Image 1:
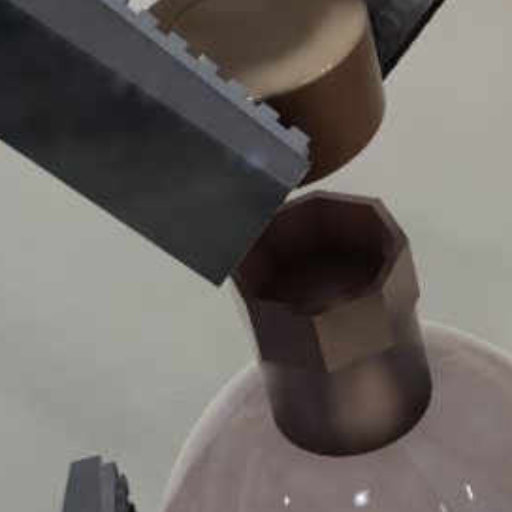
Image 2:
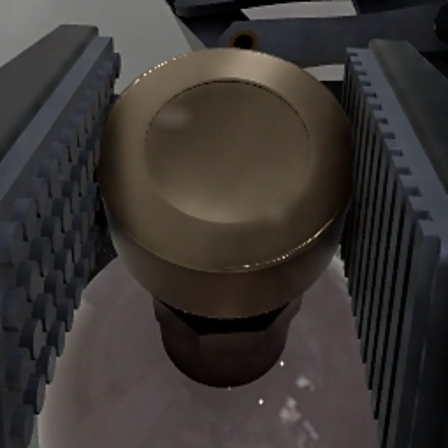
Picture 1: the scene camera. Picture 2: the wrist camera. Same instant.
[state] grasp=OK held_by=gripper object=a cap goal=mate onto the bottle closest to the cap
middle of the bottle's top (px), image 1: (314, 250)
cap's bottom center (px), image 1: (267, 122)
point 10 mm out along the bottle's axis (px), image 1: (298, 191)
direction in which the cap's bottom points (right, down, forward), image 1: [0.21, 0.80, 0.56]
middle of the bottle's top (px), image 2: (227, 260)
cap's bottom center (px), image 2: (226, 210)
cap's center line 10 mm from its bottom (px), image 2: (227, 169)
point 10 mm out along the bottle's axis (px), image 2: (229, 230)
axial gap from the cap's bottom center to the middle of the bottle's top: 20 mm
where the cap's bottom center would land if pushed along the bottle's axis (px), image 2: (224, 275)
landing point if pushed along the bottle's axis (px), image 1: (300, 245)
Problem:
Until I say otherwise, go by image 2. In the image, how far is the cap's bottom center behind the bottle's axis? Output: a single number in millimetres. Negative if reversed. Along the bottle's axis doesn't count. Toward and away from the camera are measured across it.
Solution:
-2
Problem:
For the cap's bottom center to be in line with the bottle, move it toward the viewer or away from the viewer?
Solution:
away
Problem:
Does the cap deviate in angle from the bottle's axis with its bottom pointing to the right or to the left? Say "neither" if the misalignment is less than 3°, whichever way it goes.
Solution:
neither
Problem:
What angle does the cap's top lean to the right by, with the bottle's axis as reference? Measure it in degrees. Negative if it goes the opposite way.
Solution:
-1
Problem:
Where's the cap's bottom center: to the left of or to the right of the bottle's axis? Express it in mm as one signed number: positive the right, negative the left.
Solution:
0
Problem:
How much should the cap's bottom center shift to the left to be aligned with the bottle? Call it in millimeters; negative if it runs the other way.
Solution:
0
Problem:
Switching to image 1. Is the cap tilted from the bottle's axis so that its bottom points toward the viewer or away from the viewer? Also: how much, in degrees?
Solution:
toward, 1°
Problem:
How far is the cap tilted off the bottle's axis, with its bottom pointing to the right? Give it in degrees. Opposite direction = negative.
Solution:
0
